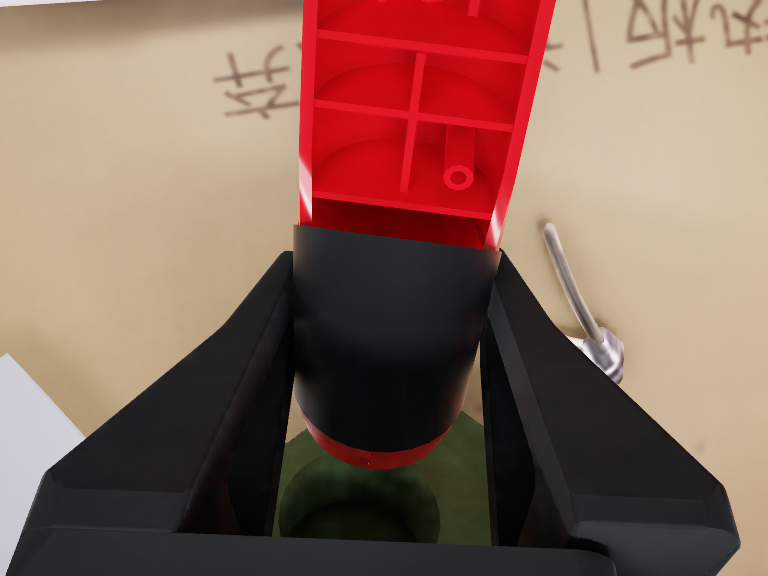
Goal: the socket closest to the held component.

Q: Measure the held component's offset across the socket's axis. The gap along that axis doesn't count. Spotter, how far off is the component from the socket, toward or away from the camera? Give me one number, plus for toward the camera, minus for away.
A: -13 mm
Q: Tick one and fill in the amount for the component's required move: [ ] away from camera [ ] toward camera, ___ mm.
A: Toward camera, 13 mm
